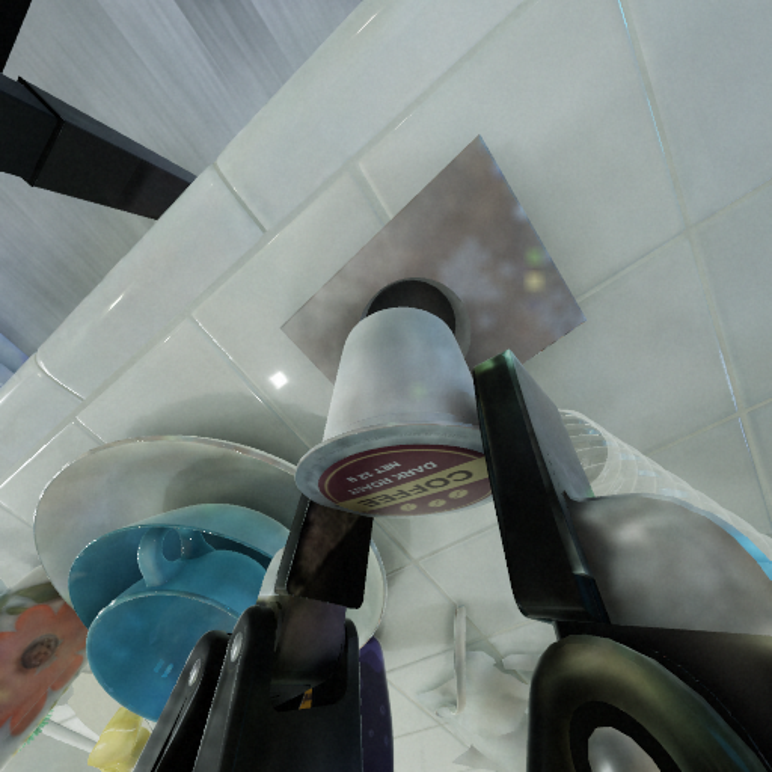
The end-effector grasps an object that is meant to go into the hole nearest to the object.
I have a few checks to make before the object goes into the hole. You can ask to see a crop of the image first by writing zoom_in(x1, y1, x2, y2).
zoom_in(180, 200, 530, 550)
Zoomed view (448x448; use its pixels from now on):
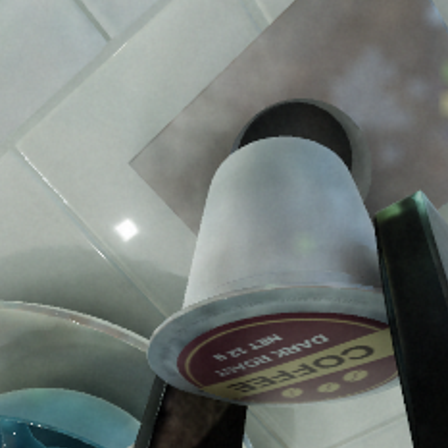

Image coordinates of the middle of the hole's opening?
[298, 176]

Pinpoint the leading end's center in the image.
[280, 196]

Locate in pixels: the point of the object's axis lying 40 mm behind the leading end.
[292, 338]

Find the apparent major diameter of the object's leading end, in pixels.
141 px

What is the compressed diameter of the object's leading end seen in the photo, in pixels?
107 px

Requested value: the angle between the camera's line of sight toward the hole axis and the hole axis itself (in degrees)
11°

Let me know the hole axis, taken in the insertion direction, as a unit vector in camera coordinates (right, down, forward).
[0.03, -0.34, 0.94]

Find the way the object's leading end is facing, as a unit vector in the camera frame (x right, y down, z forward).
[-0.02, -0.75, 0.66]

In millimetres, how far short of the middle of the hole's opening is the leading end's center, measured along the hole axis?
Unclear when looking along the axis: probably 5 to 16 mm. A side view would settle it.

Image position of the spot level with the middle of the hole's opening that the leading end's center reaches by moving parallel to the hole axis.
[280, 189]

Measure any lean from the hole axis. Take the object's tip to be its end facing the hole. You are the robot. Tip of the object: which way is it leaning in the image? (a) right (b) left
b

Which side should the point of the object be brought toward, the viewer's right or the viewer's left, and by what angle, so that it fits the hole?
The viewer's right, 3°

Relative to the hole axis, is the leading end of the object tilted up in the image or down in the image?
up

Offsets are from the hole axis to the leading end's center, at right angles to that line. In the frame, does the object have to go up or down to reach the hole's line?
It has to go up in the frame.

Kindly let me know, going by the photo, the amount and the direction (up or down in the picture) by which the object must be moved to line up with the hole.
Up, 4 mm

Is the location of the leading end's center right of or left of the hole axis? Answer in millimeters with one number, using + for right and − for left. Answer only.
-5

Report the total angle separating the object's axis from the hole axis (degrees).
28°
